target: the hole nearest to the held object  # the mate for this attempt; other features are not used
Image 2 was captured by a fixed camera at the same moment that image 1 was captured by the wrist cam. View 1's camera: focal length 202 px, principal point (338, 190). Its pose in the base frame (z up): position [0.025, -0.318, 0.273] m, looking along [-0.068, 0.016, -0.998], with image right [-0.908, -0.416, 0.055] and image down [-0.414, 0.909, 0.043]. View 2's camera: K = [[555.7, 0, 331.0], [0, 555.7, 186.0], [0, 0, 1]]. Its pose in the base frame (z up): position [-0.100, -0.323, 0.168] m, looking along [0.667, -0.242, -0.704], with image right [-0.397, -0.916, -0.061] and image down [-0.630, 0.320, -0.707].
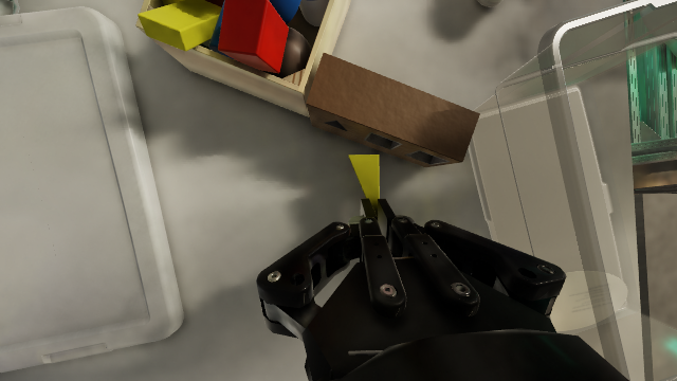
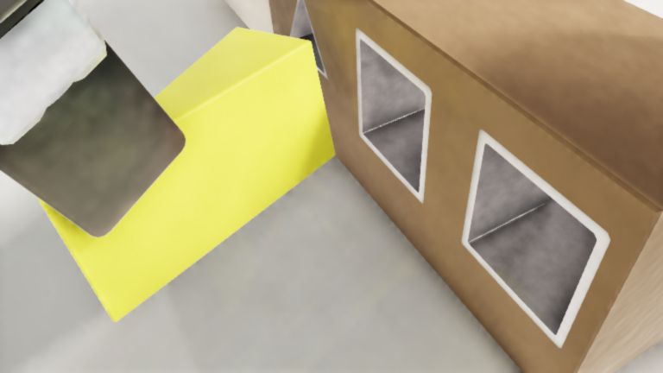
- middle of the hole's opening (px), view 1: (381, 141)
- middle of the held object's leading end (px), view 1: (363, 157)
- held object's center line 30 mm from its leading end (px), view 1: (363, 190)
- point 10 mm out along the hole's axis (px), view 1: (378, 152)
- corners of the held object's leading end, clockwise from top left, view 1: (348, 154), (379, 154), (377, 159), (351, 159)
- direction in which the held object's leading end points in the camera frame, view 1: [0.00, -1.00, 0.00]
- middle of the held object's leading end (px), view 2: (286, 90)
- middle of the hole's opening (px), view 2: (389, 116)
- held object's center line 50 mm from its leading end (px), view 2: (94, 207)
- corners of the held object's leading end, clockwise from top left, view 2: (236, 26), (312, 39), (336, 155), (267, 131)
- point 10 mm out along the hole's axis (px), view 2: (354, 131)
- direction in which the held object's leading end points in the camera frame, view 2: [0.67, -0.52, 0.52]
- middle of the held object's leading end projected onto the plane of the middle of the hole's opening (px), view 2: (363, 63)
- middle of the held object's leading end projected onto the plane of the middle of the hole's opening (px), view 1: (371, 135)
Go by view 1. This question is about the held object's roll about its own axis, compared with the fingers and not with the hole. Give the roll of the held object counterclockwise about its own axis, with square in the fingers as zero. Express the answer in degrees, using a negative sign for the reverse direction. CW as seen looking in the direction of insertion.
8
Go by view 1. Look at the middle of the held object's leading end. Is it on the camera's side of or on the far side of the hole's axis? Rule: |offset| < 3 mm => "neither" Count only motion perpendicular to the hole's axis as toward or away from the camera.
camera's side
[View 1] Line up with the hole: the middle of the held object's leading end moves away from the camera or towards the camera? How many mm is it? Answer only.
away, 10.4 mm
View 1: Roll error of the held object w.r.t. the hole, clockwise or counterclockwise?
counterclockwise
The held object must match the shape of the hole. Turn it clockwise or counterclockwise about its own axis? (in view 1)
clockwise
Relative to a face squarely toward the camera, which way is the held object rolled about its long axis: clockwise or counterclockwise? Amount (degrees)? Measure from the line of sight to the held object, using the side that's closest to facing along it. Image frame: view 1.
counterclockwise, 1°
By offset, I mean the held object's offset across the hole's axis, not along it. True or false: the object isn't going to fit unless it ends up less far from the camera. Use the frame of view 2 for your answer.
True
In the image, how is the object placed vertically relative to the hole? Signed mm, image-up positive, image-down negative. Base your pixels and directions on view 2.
+14.4 mm
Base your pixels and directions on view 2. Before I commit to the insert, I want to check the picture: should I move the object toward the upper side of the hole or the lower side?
Move it toward the lower side in the picture.
